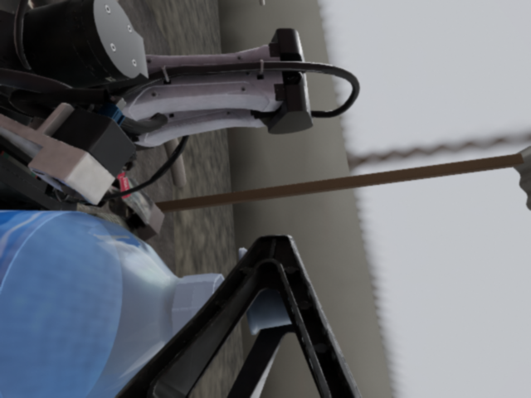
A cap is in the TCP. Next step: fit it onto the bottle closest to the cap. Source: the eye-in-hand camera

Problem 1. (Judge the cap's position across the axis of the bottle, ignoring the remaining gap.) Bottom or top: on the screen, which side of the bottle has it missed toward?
top
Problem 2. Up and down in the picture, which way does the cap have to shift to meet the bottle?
Down
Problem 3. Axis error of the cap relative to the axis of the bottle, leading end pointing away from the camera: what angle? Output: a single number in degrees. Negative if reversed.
-6
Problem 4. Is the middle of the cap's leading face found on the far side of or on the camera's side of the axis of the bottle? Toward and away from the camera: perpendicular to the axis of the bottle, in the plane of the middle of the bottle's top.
Camera's side
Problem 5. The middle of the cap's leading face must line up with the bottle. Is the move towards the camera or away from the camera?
Away
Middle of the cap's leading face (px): (245, 290)
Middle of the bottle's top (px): (222, 306)
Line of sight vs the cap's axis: 85°
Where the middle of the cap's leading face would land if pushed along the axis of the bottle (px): (216, 293)
